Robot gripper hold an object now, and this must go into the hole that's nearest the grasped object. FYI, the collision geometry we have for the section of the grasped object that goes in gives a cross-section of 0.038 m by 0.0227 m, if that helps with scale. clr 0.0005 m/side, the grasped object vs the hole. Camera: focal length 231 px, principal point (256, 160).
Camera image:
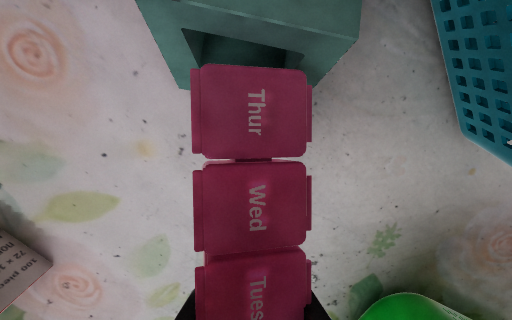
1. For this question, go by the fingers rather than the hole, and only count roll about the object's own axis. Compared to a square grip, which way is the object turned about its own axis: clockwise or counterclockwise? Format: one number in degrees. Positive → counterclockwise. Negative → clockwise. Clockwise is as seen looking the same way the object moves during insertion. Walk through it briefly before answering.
Across its leading end, its midline runs from (200, 74) to (292, 79)
Square in the fingers, that would run from (201, 77) to (295, 76)
So it's rolled about 12° clockwise
So: -12
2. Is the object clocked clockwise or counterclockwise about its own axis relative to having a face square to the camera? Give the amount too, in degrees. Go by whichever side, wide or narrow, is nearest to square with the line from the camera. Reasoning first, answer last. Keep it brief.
Across its leading end, its midline runs from (200, 74) to (292, 79)
Square to the camera, that would run from (201, 77) to (295, 76)
So it's rolled about 12° clockwise
So: Clockwise, 12°
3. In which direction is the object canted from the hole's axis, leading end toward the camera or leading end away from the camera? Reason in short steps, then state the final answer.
If it were straight, the object would be seen about 64° from end-on
It's seen about 73° from end-on
Its tail end leans 73 - 64 = 9° away from the camera, so its leading end points toward the camera
So: Toward
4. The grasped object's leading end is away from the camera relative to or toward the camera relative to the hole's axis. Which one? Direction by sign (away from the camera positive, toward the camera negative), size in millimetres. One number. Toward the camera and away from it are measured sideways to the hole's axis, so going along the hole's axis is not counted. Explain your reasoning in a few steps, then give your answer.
Leading end at (248, 77), hole at (242, 61)
Gap along the axis ≈ 6.4 mm
Pushed straight in, it lands at (251, 59)
Its miss has a component of 2.9 px toward the camera
Scale that way ≈ 1.52 px/mm
Offset = 2.9 / 1.52 = 1.9 mm
So: -1.9
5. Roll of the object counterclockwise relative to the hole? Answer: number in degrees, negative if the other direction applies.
-7
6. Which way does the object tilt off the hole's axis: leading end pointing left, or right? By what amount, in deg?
Left, 10°
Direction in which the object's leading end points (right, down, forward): [-0.01, -1.00, -0.05]
